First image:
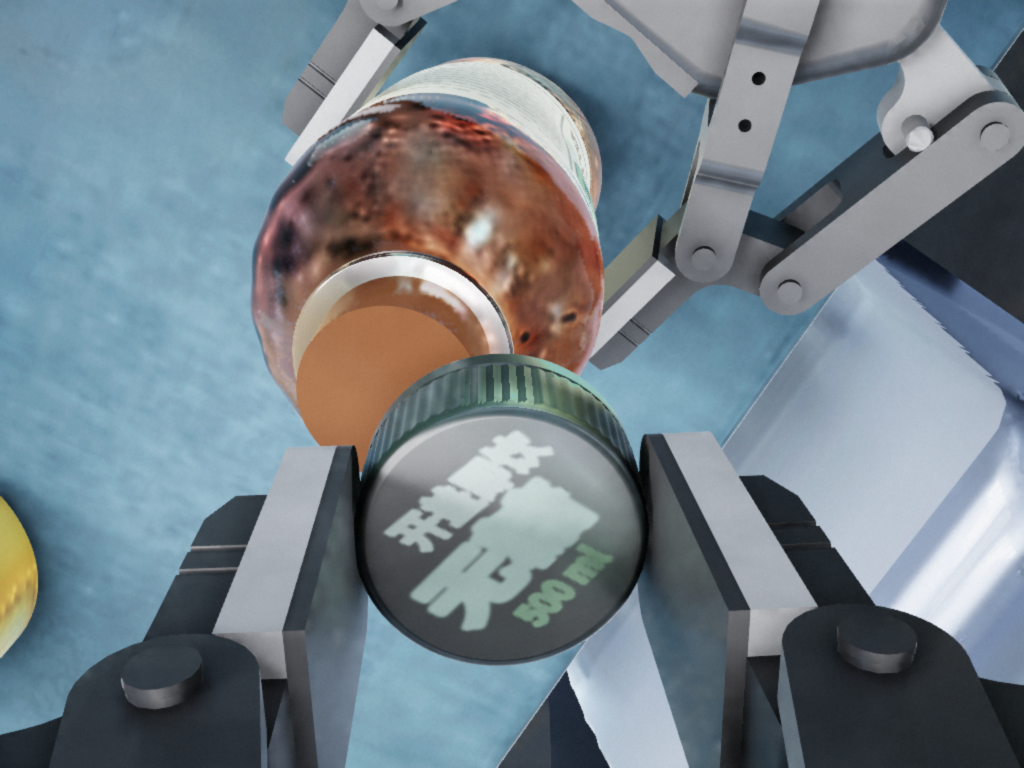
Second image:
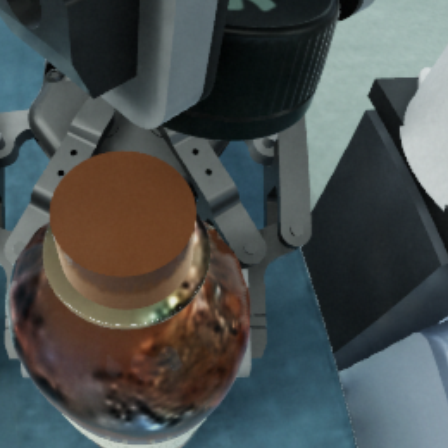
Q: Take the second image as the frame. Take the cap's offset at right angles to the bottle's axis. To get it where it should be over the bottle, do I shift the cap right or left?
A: left

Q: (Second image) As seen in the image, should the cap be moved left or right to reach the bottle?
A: Left

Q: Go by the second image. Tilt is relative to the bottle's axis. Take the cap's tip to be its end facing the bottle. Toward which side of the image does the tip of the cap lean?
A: Left

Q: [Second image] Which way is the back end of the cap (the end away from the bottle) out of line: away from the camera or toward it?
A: Away from the camera

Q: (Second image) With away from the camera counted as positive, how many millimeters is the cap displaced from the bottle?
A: 10.4 mm
